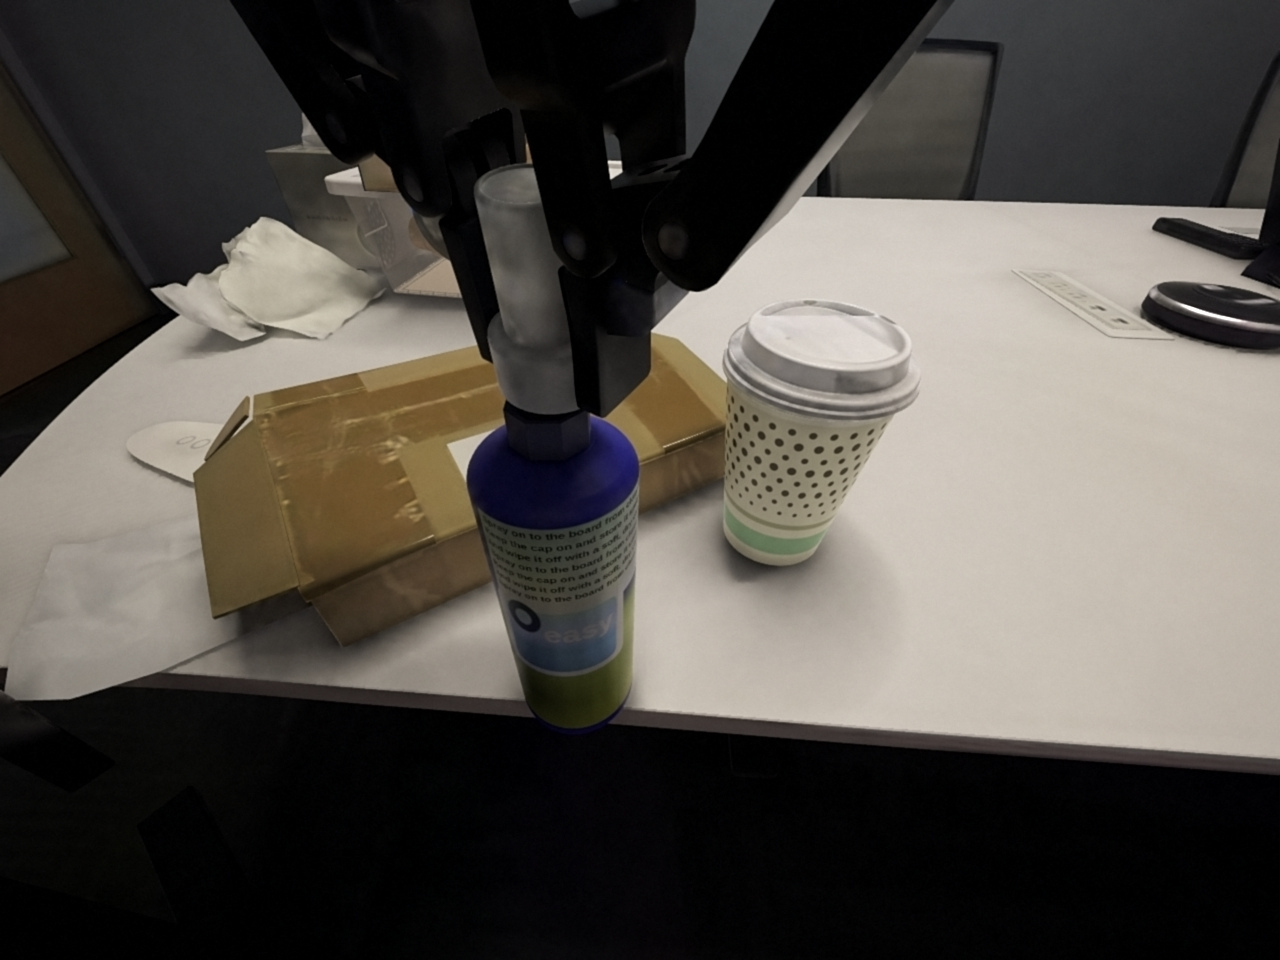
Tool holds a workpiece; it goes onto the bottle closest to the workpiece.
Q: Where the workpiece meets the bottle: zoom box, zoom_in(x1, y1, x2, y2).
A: zoom_in(360, 140, 720, 500)
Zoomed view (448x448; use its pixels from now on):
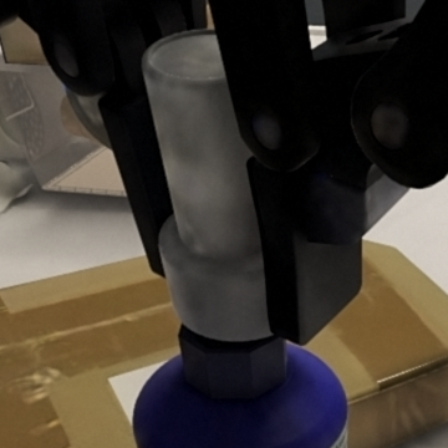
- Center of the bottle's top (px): (232, 323)
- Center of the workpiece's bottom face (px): (243, 293)
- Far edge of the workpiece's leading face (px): (237, 250)
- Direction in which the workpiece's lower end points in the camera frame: [-0.01, 0.61, 0.79]
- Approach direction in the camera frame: [-0.02, 0.76, 0.65]
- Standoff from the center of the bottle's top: 0.008 m
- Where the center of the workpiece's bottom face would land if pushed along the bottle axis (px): (246, 324)
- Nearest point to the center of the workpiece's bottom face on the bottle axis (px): (228, 292)
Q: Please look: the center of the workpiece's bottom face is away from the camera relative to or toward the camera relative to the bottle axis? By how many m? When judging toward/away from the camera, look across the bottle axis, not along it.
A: Toward, 0.001 m
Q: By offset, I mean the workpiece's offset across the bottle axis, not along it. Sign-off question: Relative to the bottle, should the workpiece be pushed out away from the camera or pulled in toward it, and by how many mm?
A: Out away from the camera, 1 mm
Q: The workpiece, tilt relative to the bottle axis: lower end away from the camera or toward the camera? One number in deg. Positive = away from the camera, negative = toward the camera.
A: +11.2
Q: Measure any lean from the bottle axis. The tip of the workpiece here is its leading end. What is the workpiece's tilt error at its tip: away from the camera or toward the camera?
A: The tip is off by 11.2° away from the camera.
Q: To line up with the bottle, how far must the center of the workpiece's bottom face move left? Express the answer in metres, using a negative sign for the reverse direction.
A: +0.003
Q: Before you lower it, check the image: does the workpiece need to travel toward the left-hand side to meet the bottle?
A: Yes
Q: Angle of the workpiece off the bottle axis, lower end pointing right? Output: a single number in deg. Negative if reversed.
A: +2.8
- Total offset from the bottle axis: 0.003 m
